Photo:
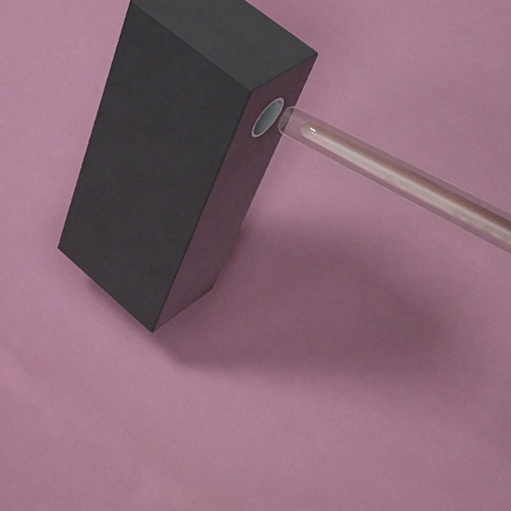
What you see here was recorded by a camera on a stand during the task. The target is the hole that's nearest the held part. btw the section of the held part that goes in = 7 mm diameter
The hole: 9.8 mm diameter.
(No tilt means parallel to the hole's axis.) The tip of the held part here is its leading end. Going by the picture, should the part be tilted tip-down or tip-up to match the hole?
tip-up
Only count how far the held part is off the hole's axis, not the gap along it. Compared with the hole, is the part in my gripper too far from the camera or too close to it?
It's too close to the camera.
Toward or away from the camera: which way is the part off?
Toward the camera
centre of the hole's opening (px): (267, 117)
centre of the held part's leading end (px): (284, 118)
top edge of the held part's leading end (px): (291, 104)
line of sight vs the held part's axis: 71°
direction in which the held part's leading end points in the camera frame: [-0.79, -0.45, 0.42]
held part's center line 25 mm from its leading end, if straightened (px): (372, 184)
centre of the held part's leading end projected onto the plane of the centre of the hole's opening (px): (266, 104)
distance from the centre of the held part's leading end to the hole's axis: 6.8 mm
